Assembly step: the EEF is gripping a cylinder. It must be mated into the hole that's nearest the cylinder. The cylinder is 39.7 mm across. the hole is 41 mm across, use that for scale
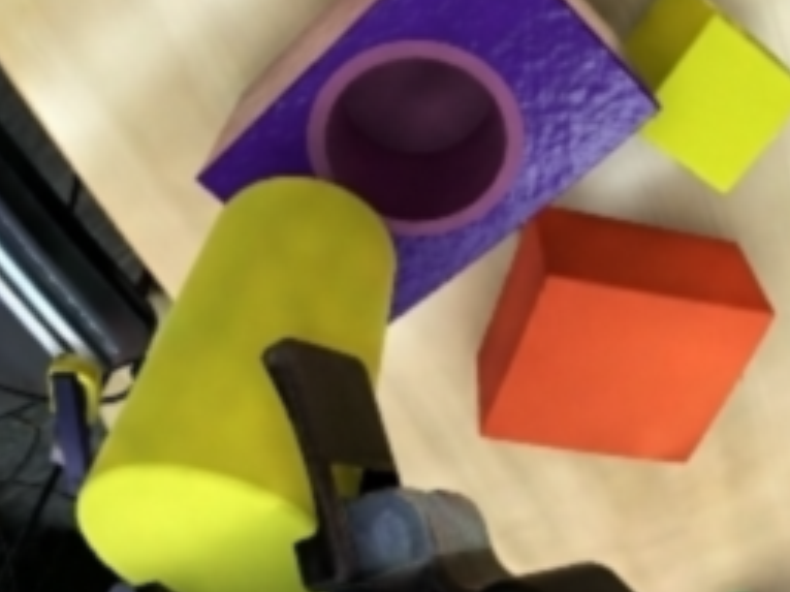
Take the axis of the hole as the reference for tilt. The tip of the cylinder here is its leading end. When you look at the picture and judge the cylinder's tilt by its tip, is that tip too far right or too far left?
The tip is too far right.
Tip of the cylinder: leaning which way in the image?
Right
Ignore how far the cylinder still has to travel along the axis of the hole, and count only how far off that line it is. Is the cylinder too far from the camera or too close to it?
Too far from the camera, by 19.5 mm.
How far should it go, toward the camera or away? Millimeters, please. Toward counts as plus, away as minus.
+19.5 mm
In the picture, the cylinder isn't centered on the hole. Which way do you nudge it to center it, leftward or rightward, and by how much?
Rightward, 20.5 mm
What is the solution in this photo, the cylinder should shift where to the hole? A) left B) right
B
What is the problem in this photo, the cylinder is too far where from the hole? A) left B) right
A
